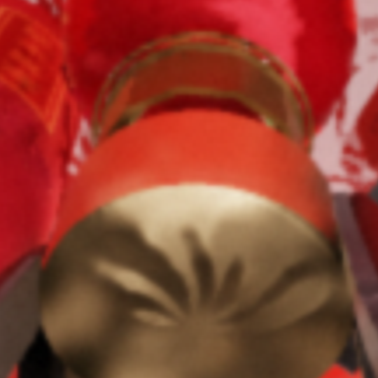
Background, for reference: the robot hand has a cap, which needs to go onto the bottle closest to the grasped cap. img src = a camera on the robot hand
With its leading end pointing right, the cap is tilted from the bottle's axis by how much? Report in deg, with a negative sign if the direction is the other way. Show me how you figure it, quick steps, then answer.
Leading end at (199, 230)
20 mm back along its center line: (196, 308)
If it were straight, that would be at (195, 303)
The difference has a component of 0.7 px right
At about 6.51 px/mm, that's 0.7 / 6.51 = 0.1 mm
Its tail end leans asin(0.1 / 20) = 0° that way
Final answer: 0
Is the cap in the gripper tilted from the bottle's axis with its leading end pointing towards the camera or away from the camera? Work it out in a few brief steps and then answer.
If it were straight, the cap would be seen about 34° from end-on
It's seen about 37° from end-on
Its tail end leans 37 - 34 = 3° away from the camera, so its leading end points towards the camera
Final answer: Towards
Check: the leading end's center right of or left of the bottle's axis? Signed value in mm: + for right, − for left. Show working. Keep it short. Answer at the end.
Leading end at (199, 230), bottle at (199, 186)
Gap along the axis ≈ 18.4 mm
Pushed straight on, it lands at (202, 177)
Its miss has a component of 3.0 px right
Scale that way ≈ 5.14 px/mm
Offset = 3.0 / 5.14 = 0.6 mm
Final answer: 0.6
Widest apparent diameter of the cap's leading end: 273 px
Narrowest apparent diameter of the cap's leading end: 220 px
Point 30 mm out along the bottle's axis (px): (193, 279)
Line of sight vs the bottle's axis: 31 deg
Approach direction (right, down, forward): [0.04, -0.57, 0.82]
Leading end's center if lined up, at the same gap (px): (195, 239)
